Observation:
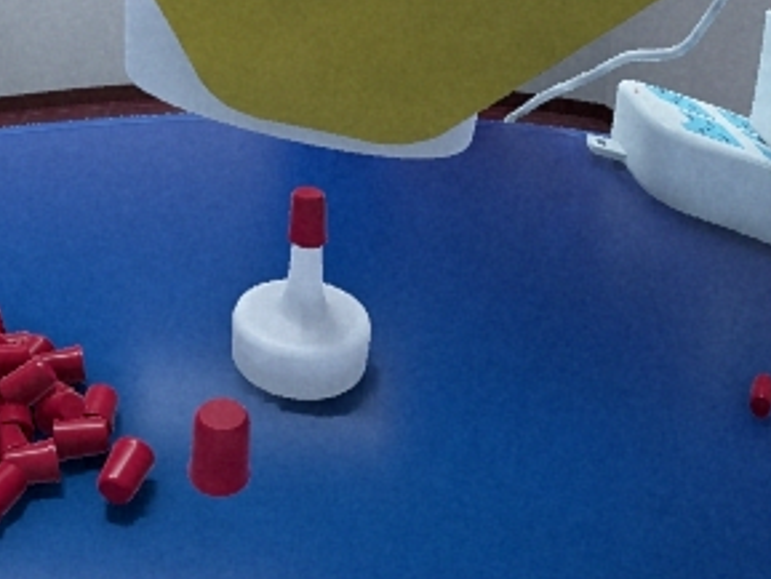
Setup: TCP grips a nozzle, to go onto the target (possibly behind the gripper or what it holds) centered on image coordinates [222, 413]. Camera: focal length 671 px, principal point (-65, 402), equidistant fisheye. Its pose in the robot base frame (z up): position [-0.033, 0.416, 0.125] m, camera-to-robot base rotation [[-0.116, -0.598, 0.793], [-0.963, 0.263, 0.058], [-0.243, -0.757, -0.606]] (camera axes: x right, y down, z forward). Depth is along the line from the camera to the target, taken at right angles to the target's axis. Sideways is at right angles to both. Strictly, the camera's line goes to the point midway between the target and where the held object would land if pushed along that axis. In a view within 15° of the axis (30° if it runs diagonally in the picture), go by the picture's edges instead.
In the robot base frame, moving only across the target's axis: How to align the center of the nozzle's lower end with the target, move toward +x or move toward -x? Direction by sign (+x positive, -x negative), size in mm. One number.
4

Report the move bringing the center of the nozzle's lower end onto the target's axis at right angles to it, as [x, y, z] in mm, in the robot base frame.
[3.8, 7.0, 0.0]

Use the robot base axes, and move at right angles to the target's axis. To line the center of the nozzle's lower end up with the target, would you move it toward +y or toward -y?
+y

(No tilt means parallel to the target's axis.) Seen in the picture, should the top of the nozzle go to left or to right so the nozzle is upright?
left

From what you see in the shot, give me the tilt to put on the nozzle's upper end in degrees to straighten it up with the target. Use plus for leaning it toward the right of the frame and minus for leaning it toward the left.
-9°

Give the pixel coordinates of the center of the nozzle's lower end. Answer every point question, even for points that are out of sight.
(300, 87)

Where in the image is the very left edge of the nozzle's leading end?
(126, 63)

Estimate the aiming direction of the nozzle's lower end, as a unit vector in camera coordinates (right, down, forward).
[0.10, 0.73, 0.67]

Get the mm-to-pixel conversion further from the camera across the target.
5.5

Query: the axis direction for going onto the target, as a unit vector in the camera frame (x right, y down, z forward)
[0.24, 0.76, 0.61]

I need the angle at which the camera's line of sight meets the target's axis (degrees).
48°

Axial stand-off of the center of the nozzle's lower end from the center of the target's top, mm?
39 mm

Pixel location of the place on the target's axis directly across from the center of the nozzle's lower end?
(214, 87)

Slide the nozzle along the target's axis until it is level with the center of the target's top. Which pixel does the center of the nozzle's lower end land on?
(286, 417)
